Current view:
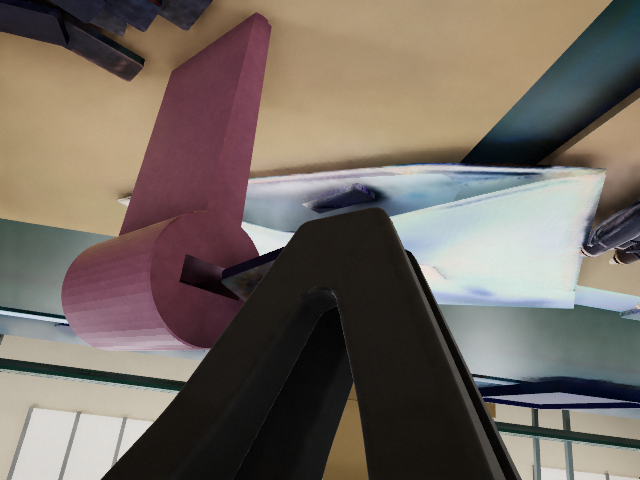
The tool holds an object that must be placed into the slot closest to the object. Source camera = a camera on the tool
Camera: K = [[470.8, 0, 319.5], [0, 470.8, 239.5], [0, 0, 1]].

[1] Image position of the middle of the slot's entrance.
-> (213, 278)
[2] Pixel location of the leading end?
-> (237, 290)
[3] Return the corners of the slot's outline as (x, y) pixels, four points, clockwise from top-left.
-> (185, 253), (243, 275), (238, 301), (179, 281)
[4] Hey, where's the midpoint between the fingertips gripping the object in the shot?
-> (358, 239)
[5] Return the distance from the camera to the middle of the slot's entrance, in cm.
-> 8.8 cm
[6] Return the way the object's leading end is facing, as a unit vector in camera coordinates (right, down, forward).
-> [-0.88, 0.33, 0.34]
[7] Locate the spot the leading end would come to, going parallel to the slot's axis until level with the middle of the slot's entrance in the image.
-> (226, 291)
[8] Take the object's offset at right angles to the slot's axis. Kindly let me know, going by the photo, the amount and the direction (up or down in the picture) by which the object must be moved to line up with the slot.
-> Up, 3 mm
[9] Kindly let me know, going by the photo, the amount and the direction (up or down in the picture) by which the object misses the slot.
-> Down, 3 mm
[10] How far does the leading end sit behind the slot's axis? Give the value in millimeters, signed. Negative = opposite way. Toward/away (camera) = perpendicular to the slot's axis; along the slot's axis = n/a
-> 2
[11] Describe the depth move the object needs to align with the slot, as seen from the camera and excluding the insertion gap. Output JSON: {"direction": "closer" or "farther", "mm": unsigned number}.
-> {"direction": "closer", "mm": 2}
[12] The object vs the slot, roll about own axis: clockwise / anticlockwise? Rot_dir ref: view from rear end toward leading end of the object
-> Clockwise
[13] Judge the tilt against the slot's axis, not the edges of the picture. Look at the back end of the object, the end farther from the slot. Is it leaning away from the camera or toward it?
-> Away
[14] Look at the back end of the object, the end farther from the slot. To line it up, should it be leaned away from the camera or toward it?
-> Toward it
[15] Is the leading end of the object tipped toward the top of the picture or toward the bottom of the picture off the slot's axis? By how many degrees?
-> Down, 9.9 degrees
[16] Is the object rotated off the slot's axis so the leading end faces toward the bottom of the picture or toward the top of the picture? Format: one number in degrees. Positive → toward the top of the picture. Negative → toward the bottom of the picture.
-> -9.9
